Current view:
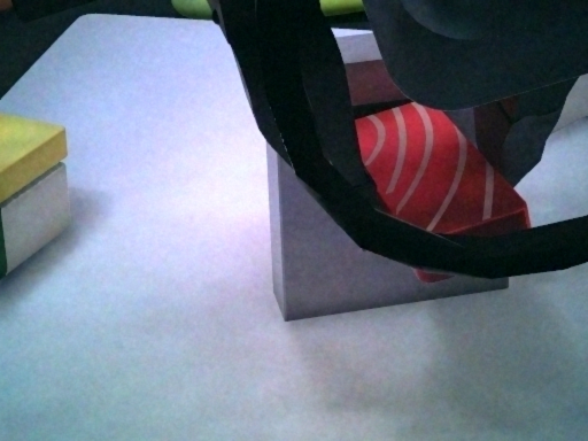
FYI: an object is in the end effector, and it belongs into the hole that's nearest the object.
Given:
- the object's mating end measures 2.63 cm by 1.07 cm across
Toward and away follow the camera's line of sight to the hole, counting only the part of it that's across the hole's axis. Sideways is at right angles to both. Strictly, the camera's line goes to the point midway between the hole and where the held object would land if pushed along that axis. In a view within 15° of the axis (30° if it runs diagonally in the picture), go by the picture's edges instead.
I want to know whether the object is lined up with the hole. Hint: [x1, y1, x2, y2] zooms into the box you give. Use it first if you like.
[230, 50, 560, 380]
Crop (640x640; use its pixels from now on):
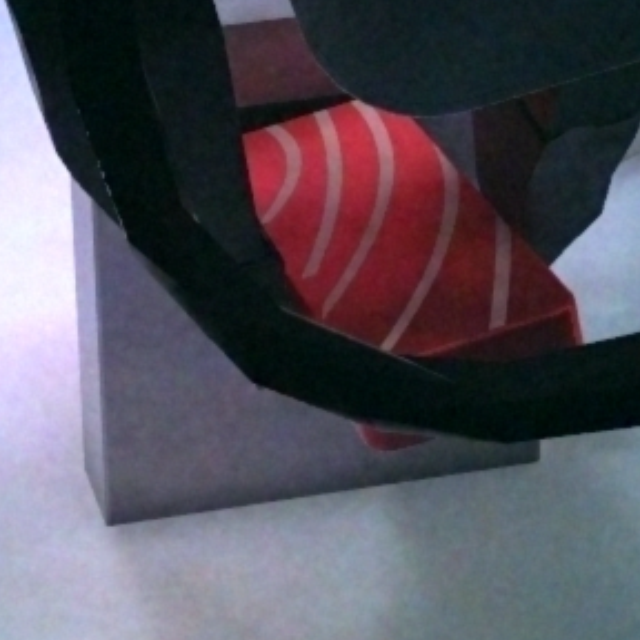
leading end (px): (299, 154)
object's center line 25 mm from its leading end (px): (351, 221)
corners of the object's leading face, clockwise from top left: (201, 145), (381, 90), (396, 163), (218, 218)
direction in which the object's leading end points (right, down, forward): [-0.20, -0.38, 0.90]
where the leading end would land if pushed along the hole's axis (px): (294, 146)
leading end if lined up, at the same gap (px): (299, 151)
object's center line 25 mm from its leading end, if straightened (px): (352, 241)
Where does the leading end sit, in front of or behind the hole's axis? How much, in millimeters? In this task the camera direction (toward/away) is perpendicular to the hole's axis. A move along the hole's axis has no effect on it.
0.5 mm behind
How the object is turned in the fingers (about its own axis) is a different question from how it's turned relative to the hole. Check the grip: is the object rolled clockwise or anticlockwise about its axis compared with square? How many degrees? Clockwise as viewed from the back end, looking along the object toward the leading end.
1° clockwise
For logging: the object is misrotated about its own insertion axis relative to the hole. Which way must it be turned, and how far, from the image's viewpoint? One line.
clockwise 10 degrees
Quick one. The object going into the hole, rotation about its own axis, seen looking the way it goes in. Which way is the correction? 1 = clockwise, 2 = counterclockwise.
1
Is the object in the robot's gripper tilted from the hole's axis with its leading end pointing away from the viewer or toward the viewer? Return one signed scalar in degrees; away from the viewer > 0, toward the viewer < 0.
6
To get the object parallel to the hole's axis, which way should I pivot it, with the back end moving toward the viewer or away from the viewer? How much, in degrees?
6° away
